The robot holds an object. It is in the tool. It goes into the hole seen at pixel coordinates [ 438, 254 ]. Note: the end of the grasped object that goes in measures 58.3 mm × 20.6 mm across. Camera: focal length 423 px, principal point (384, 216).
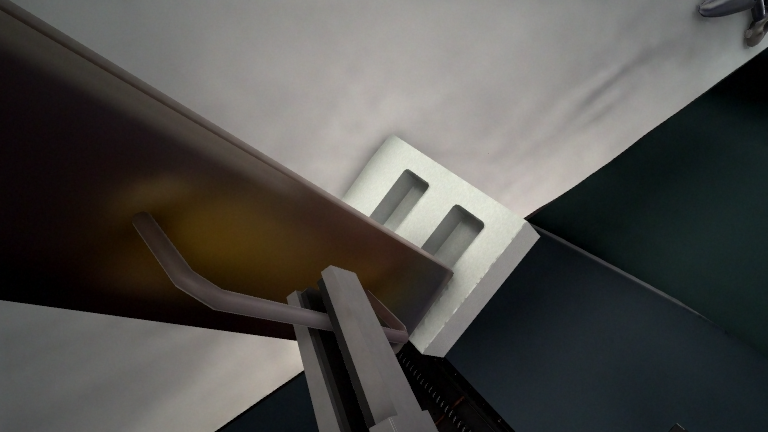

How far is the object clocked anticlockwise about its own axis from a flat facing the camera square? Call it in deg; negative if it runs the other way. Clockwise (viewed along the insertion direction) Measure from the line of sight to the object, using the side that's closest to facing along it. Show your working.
Across its leading end, its midline runs from (386, 344) to (443, 264)
Square to the camera, that would run from (398, 352) to (430, 257)
So it's rolled about 19° clockwise
Answer: -19
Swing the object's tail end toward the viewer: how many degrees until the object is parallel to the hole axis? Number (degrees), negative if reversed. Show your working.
If it were straight, the object would be seen about 30° from end-on
It's seen about 28° from end-on
Its tail end leans 30 - 28 = 2° toward the viewer, so its leading end points away from the viewer
Answer: -2
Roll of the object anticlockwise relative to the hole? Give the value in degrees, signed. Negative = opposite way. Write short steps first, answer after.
Across its leading end, its midline runs from (386, 344) to (443, 264)
Matched to the hole, that would run from (384, 342) to (445, 265)
So it's rolled about 3° anticlockwise
Answer: 3
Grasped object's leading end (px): (414, 304)
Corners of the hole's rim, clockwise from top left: (455, 202), (486, 224), (419, 309), (393, 283)
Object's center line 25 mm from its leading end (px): (393, 296)
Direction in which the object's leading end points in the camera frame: [0.51, 0.33, 0.79]
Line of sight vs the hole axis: 30°
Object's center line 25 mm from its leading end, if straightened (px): (392, 296)
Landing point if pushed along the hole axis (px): (416, 305)
